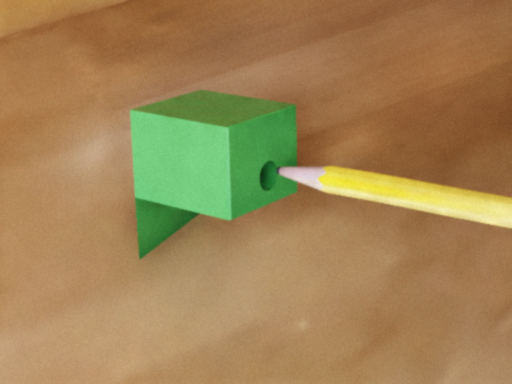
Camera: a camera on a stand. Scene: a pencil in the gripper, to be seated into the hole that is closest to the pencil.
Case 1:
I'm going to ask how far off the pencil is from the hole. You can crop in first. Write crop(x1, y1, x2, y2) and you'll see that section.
crop(210, 80, 350, 220)
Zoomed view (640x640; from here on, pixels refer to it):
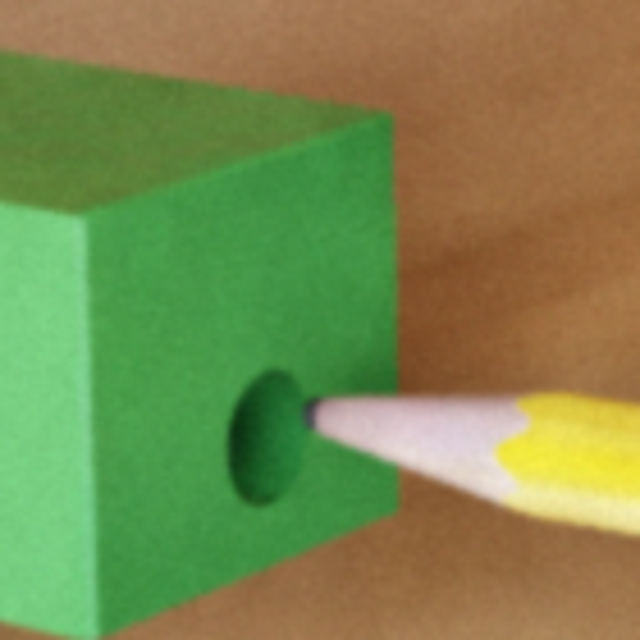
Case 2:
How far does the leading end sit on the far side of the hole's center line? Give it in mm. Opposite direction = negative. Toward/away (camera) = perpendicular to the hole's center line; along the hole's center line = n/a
-0.5
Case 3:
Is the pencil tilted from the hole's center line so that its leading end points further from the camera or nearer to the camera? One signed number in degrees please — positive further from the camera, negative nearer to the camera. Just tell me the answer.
-4
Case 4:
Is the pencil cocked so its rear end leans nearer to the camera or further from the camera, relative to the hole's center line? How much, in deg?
4° further
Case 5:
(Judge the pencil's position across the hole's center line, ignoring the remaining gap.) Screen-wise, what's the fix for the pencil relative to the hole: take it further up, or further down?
Take it further down on the screen.
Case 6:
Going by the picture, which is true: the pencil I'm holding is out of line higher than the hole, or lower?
higher
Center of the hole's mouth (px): (268, 437)
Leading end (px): (305, 412)
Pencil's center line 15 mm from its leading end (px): (514, 452)
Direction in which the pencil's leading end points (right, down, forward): [-0.83, -0.17, 0.54]
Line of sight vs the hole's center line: 54°
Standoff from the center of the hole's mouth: 2.7 mm
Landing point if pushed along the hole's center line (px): (270, 405)
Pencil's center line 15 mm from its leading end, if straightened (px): (505, 453)
